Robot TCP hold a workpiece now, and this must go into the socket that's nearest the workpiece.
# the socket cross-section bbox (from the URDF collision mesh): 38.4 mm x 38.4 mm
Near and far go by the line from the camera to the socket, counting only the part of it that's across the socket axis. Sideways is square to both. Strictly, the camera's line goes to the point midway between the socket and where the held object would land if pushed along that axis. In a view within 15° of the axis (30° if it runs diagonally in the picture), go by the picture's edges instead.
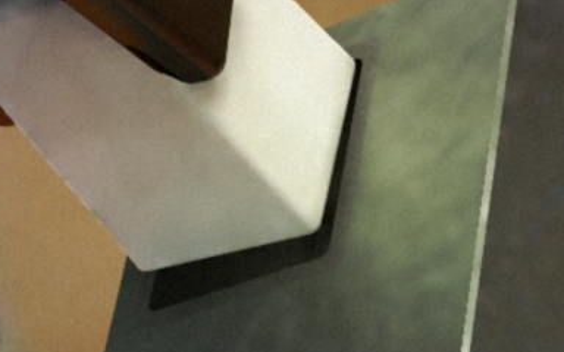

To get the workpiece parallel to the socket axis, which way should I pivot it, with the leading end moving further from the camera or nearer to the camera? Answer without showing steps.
nearer
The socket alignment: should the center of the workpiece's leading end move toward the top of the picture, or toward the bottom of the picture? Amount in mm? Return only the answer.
down, 1.7 mm
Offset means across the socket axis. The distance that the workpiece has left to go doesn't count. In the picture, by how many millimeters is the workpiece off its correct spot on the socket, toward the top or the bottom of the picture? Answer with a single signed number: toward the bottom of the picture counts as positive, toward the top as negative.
-1.7 mm
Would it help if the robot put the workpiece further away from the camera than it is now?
Yes
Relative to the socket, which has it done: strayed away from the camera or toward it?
toward
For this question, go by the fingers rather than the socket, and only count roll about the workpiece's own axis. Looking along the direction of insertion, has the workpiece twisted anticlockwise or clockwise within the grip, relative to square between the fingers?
anticlockwise
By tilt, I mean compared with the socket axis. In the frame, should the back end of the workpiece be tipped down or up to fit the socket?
down
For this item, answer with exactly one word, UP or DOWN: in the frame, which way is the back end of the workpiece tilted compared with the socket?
UP
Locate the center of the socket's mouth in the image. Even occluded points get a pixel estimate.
(254, 185)
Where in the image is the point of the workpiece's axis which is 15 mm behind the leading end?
(197, 111)
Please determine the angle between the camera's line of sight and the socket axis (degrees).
56°
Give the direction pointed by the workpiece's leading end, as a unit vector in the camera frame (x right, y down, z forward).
[0.53, 0.56, 0.63]
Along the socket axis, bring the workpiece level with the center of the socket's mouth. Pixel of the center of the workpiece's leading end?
(263, 178)
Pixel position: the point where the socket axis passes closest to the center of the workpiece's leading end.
(241, 174)
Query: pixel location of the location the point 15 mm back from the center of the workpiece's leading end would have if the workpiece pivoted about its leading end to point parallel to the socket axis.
(187, 118)
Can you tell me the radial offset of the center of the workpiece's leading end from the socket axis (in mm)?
1.8 mm
